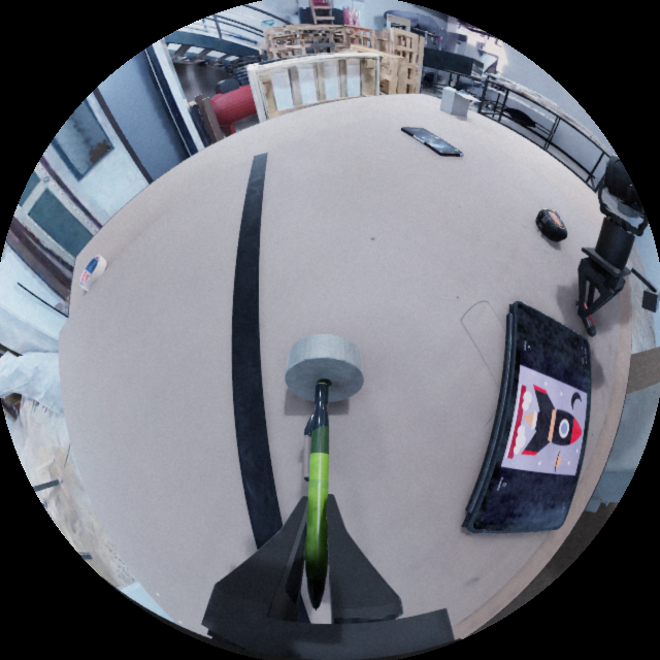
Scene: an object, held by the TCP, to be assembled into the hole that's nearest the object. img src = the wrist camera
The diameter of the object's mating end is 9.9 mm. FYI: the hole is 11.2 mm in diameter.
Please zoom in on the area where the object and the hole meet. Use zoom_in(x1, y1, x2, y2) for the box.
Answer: zoom_in(280, 360, 390, 470)
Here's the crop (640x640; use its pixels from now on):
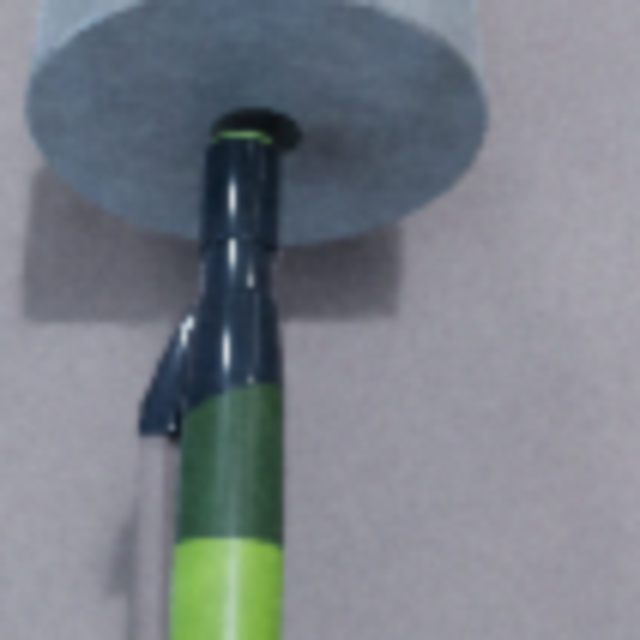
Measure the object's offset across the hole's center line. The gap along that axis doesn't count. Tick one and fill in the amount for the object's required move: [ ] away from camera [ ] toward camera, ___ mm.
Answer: Toward camera, 2 mm
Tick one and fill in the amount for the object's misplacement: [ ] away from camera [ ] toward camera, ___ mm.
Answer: Away from camera, 2 mm
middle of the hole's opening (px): [255, 134]
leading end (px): [242, 144]
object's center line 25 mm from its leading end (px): [236, 326]
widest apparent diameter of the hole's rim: 92 px
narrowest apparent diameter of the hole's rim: 51 px
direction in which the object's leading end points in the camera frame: [0.01, -0.69, 0.72]
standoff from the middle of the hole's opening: 0 mm
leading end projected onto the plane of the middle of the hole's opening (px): [242, 143]
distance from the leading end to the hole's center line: 3 mm
